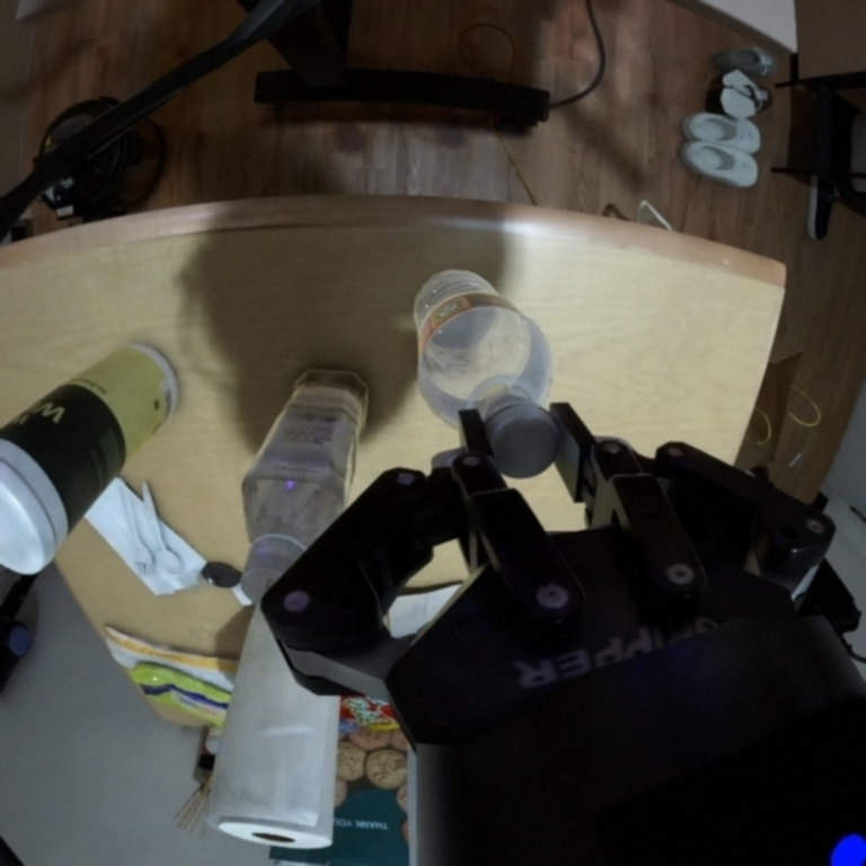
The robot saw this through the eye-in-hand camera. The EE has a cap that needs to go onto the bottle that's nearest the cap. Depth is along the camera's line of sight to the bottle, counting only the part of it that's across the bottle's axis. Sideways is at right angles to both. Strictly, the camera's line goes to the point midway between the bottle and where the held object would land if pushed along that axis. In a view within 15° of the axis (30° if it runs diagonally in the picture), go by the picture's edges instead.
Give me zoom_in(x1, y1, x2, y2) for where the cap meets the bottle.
zoom_in(440, 360, 560, 480)
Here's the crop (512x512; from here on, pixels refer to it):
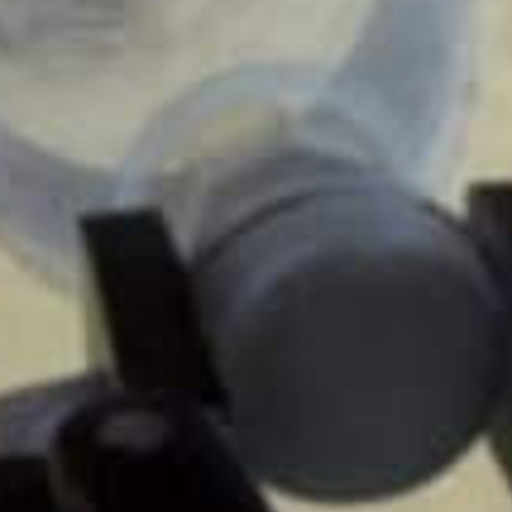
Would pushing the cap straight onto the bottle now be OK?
No. Tilt the cap's rear end 4° away from the viewer, pivoting on its leading end. Move the cap 0.6 mm toward the viewer. Then guide it straight on.
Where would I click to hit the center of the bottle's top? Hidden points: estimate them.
[294, 249]
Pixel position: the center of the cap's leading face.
[329, 324]
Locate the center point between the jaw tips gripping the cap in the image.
[313, 294]
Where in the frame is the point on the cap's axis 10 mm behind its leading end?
[353, 375]
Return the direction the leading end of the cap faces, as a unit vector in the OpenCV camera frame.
[-0.02, -0.41, 0.91]
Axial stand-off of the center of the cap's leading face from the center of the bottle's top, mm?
13.6 mm
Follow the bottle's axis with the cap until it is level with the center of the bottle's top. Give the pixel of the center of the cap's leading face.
[297, 254]
